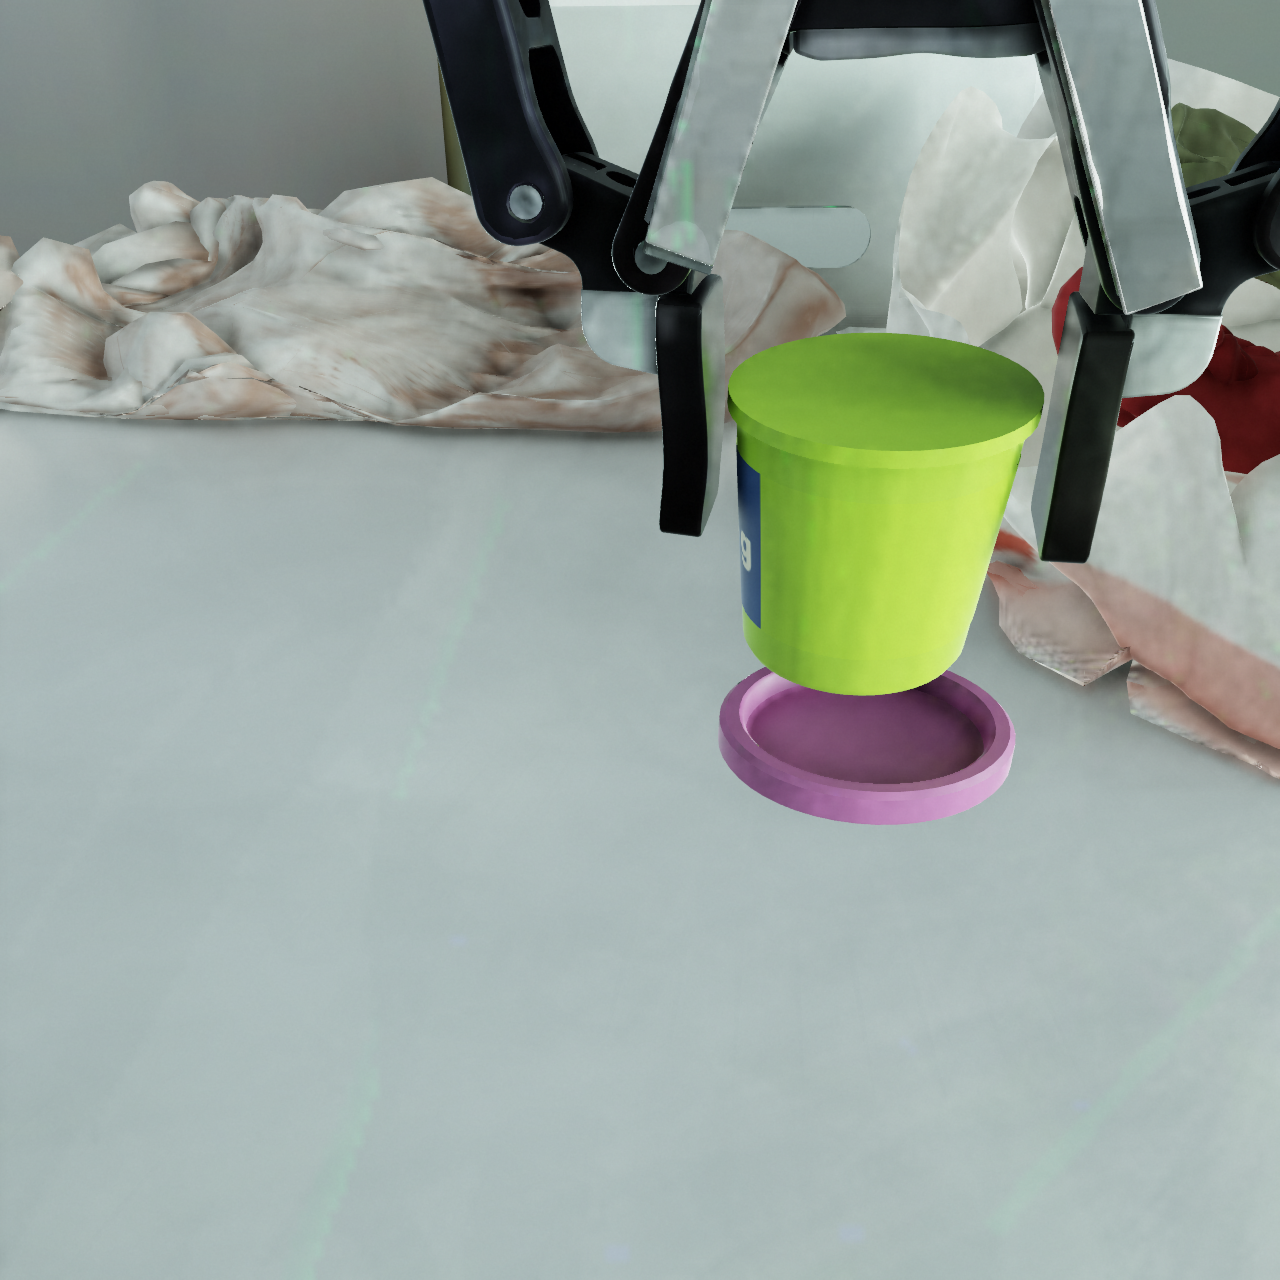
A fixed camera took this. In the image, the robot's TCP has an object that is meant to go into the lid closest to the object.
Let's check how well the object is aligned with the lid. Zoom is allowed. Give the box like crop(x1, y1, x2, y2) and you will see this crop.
crop(540, 250, 1180, 890)
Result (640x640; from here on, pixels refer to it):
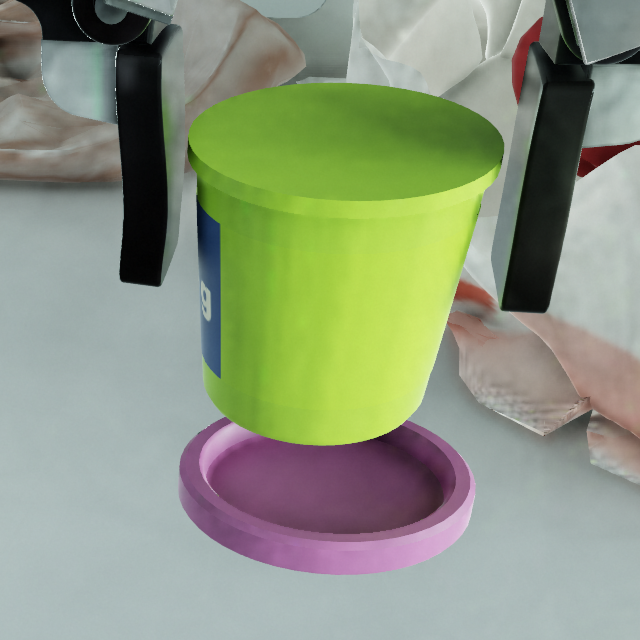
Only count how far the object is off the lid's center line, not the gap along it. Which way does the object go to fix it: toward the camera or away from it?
Toward the camera, 4.6 mm.
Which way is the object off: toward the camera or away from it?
Away from the camera, 4.6 mm.
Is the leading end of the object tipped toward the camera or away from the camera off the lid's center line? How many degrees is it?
6° away
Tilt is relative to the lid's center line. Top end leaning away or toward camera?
toward
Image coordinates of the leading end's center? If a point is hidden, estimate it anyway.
(311, 386)
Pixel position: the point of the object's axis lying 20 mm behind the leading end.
(320, 286)
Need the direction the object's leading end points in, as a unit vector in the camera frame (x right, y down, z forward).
[0.03, 0.82, 0.57]
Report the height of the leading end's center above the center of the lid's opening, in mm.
13.1
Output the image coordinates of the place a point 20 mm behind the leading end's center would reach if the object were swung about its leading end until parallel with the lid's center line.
(320, 280)
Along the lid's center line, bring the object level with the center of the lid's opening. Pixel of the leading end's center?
(306, 450)
